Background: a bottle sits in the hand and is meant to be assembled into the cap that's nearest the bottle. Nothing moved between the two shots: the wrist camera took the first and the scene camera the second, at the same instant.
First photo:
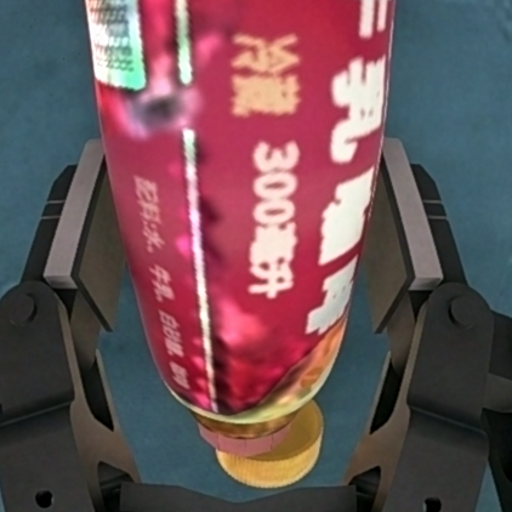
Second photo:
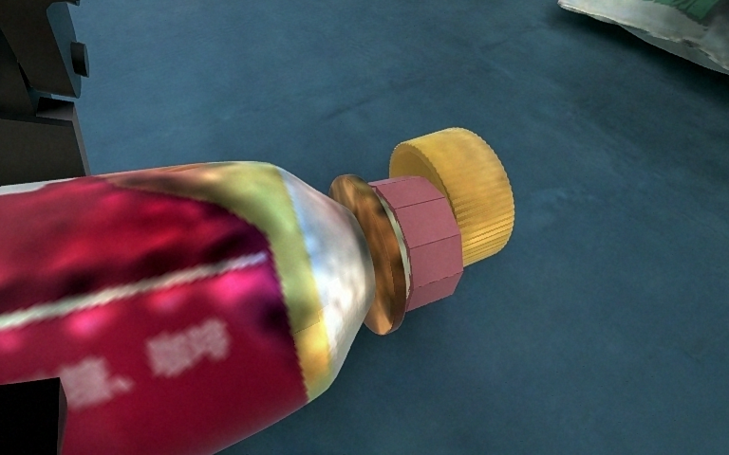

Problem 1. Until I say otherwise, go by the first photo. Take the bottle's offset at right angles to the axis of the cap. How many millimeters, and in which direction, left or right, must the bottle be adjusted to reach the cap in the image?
8.3 mm, right
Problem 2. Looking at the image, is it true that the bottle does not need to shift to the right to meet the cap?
No
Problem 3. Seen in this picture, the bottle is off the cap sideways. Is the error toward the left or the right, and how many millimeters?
Toward the left, 8.3 mm
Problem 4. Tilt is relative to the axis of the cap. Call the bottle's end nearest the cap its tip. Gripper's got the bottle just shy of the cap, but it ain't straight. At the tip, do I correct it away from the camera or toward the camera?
Toward
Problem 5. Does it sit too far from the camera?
No.
